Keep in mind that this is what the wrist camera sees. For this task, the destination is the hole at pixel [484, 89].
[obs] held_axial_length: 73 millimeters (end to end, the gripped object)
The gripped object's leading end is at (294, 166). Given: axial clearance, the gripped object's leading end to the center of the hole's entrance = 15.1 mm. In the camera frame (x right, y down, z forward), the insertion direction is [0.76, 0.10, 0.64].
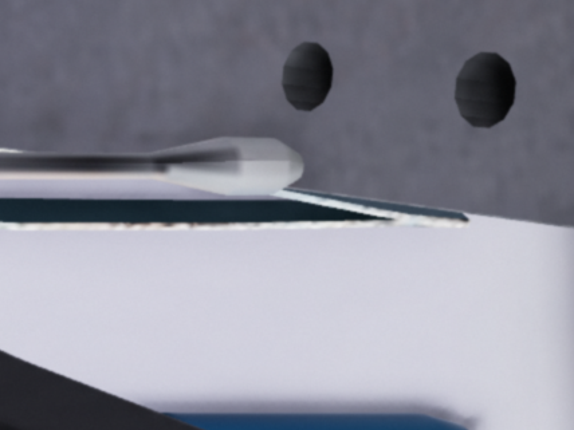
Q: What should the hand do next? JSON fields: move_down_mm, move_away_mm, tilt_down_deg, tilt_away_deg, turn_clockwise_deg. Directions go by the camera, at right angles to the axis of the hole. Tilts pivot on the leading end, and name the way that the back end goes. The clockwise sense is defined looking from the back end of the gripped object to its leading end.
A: {"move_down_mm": -7.8, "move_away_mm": -5.7, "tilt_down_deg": -4, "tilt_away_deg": -5, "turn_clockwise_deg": 0}
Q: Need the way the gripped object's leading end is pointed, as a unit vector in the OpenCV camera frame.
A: [0.82, 0.04, 0.57]
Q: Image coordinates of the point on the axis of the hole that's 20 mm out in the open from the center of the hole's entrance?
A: (314, 66)
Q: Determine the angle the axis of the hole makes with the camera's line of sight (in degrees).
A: 39 degrees
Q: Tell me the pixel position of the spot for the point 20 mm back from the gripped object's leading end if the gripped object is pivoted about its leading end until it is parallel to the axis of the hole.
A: (100, 149)
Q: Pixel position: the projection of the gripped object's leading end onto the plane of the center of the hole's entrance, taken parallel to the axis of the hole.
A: (421, 177)
